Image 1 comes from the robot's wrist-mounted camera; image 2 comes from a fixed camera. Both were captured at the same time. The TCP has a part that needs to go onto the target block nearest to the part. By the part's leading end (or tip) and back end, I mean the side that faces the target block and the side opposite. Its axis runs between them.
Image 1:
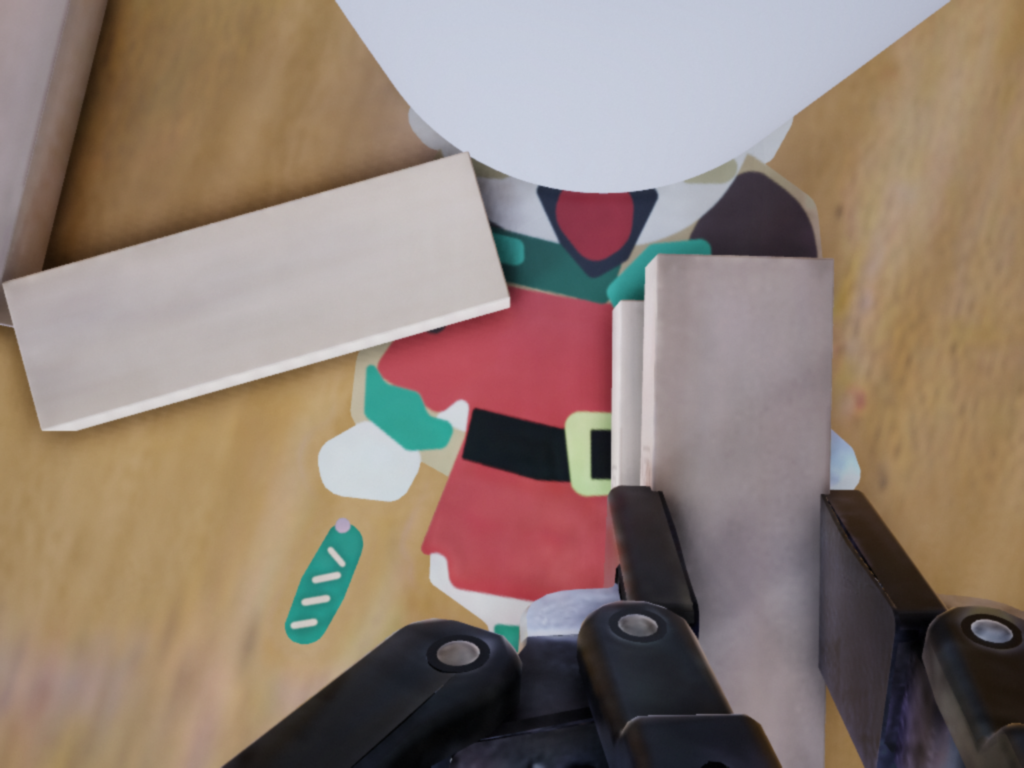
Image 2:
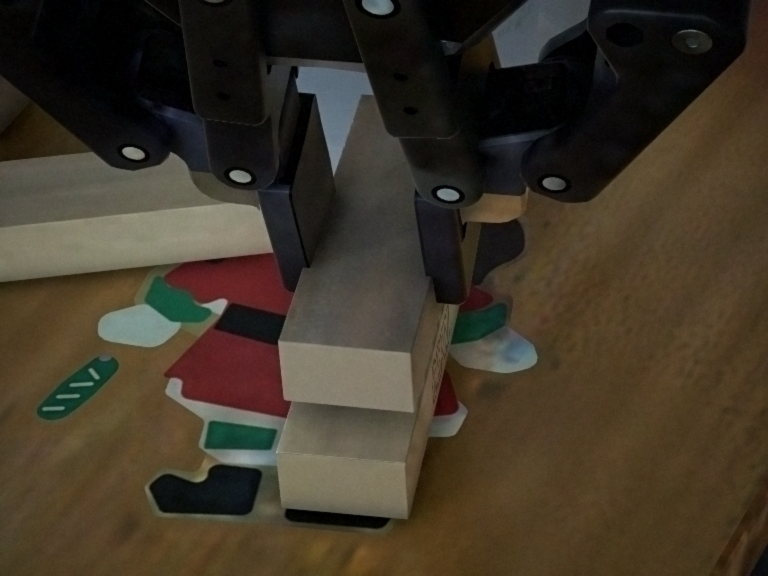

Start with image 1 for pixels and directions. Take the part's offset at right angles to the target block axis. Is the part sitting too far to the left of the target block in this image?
No
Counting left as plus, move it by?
2.1 mm
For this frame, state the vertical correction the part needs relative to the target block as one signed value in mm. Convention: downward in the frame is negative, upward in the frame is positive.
-3.2 mm
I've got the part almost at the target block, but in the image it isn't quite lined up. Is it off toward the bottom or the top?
top
